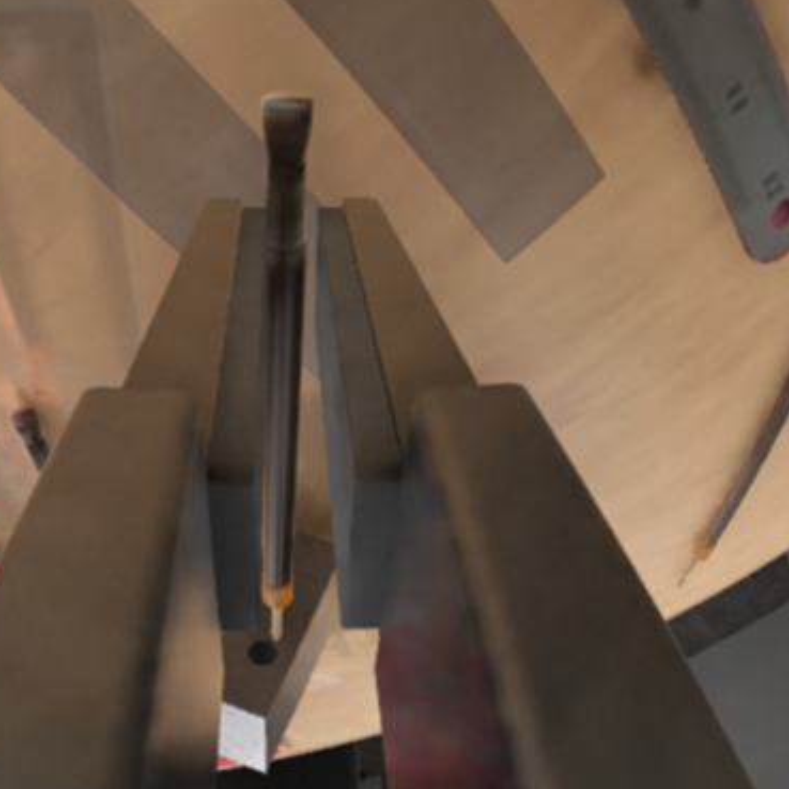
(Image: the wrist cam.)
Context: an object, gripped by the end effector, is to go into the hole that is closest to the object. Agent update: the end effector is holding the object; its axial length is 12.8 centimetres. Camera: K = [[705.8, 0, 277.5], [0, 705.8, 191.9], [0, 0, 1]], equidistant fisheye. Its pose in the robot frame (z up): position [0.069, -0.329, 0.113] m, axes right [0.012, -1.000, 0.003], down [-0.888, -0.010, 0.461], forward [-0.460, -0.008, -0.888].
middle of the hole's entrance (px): [262, 652]
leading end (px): [276, 639]
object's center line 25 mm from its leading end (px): [277, 587]
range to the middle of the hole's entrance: 17.4 cm
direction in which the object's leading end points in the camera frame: [-0.01, 0.89, 0.46]
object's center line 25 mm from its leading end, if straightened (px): [277, 587]
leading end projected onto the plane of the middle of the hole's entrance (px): [276, 642]
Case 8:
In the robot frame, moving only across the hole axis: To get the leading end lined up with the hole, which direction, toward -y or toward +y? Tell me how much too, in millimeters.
+y, 3.1 mm
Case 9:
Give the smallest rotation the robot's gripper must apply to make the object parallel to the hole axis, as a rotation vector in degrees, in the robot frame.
[0, 0, 0]
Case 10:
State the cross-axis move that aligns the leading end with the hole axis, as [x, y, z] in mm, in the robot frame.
[0.0, 3.1, 3.0]
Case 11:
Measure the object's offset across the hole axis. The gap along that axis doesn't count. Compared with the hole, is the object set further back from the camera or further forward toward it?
Further back
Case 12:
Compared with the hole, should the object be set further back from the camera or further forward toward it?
Further forward
